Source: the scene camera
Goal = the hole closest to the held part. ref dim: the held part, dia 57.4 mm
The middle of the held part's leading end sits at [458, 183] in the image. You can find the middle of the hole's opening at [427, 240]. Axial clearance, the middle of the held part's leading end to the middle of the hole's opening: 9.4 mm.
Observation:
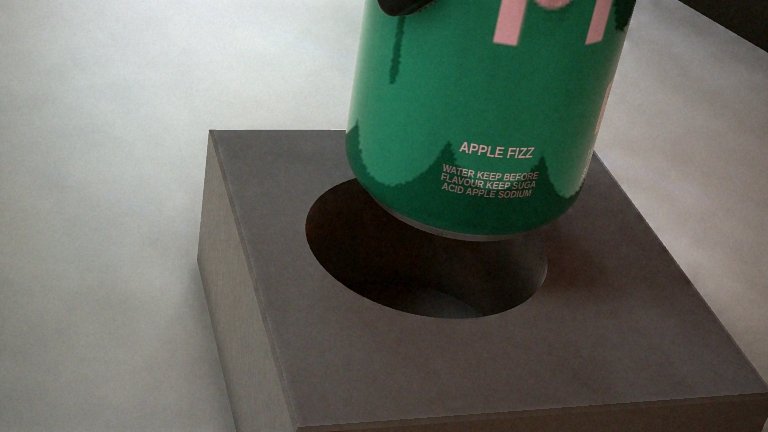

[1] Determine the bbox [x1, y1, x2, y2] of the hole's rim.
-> [305, 172, 547, 318]
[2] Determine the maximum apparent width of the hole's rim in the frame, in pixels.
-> 246 px
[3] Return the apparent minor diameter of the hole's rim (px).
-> 138 px
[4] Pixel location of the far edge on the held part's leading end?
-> [469, 132]
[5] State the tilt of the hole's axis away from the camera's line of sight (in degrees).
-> 56°
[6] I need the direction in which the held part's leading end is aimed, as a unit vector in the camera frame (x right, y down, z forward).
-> [-0.14, 0.80, 0.58]
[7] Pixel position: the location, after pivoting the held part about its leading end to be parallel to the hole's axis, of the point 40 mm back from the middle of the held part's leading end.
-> [493, 33]
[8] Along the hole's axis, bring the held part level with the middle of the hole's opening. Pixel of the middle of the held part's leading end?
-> [451, 215]
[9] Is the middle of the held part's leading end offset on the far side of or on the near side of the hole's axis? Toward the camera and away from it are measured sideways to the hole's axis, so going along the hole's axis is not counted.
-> far side
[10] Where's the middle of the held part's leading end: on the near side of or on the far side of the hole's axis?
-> far side
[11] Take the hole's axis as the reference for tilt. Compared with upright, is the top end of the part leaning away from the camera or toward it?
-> toward
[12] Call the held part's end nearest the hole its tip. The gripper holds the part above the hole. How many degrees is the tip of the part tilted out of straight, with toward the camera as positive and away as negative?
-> -2°
